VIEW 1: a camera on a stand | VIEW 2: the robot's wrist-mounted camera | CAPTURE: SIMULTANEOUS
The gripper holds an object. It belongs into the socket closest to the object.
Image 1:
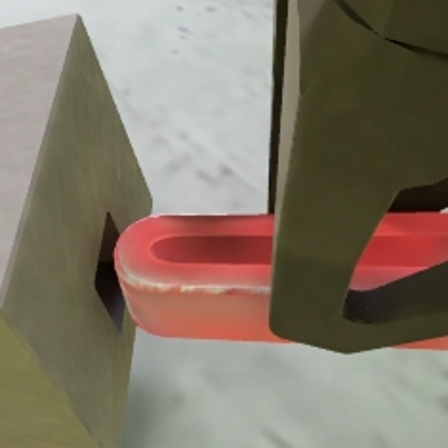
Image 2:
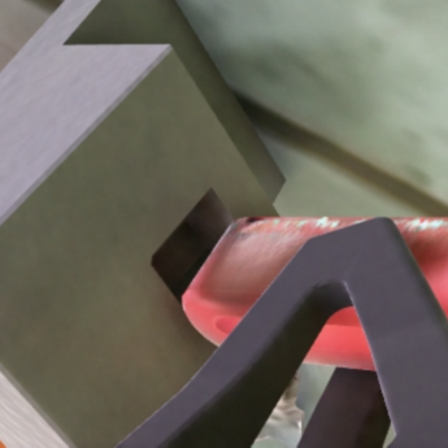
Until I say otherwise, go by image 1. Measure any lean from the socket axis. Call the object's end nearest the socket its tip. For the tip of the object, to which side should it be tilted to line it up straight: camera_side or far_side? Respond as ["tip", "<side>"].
["tip", "far_side"]
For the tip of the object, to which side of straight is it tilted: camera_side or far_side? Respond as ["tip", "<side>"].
["tip", "camera_side"]
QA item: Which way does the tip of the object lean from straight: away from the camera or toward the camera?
The tip leans 6° toward the camera.
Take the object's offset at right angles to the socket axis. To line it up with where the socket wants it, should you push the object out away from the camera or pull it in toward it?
Push out
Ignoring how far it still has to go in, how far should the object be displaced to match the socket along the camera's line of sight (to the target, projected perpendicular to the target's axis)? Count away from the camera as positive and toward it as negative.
+4.3 mm
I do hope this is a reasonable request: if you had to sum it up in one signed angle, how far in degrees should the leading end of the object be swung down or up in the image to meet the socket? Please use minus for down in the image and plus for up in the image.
-3°
